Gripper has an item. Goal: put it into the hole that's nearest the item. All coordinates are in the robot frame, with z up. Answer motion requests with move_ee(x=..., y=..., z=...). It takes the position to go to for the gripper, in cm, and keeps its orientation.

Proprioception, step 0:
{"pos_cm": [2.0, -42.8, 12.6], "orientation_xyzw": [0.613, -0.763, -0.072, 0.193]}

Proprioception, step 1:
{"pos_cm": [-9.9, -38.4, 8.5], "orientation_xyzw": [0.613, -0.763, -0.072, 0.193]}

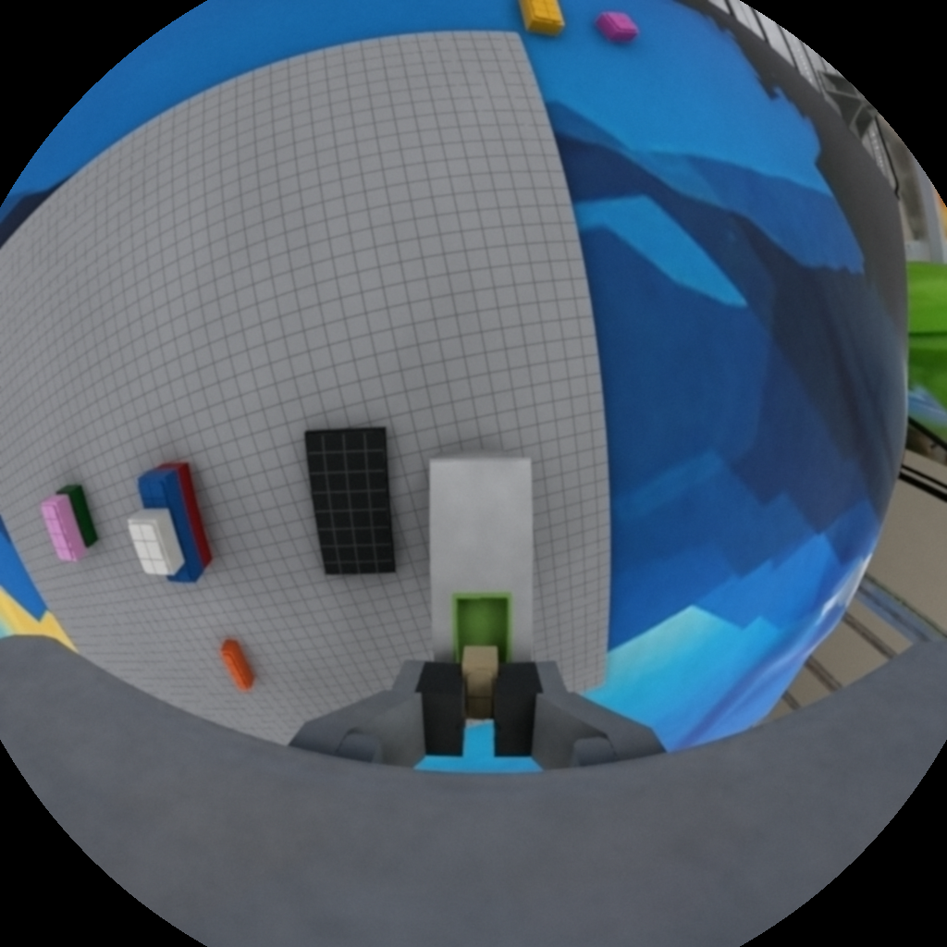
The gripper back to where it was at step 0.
move_ee(x=2.0, y=-42.8, z=12.6)
